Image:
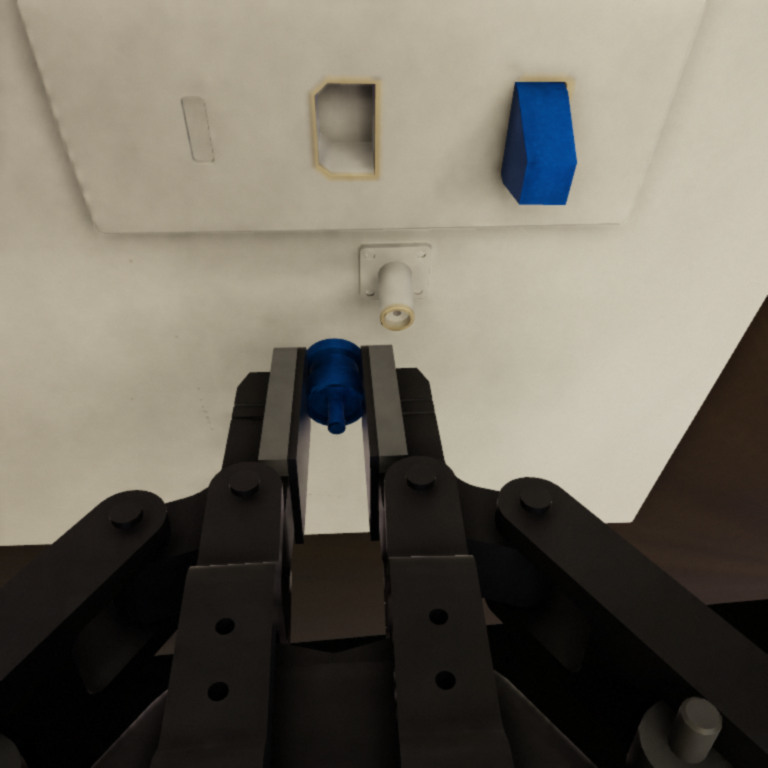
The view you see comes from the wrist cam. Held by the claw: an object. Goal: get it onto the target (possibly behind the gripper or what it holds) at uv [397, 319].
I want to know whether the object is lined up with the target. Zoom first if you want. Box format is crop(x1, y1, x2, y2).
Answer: crop(200, 220, 470, 490)
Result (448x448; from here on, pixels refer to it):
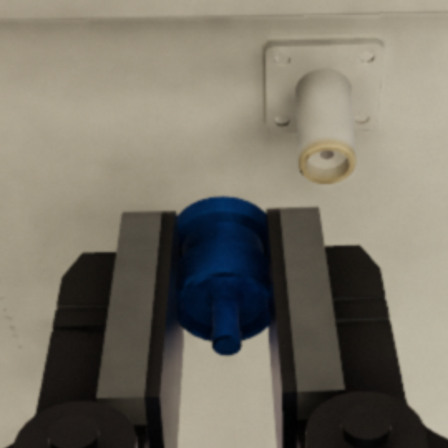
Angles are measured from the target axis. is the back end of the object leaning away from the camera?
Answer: no
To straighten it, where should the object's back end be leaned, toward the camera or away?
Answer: It should be leaned away from the camera.
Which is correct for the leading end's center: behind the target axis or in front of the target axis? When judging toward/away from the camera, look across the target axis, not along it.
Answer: behind
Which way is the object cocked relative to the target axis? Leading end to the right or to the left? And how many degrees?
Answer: 1 degree left
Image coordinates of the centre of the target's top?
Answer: [328, 165]
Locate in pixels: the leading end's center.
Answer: [222, 232]
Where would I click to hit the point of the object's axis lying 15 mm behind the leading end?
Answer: [224, 309]
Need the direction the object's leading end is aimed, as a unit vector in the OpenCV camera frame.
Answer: [-0.06, -0.68, 0.73]
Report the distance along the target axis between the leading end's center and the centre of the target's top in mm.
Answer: 10.0 mm
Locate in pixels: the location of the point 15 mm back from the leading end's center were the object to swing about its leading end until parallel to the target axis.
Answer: [224, 321]
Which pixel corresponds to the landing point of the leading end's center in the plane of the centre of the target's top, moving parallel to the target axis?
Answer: [221, 178]
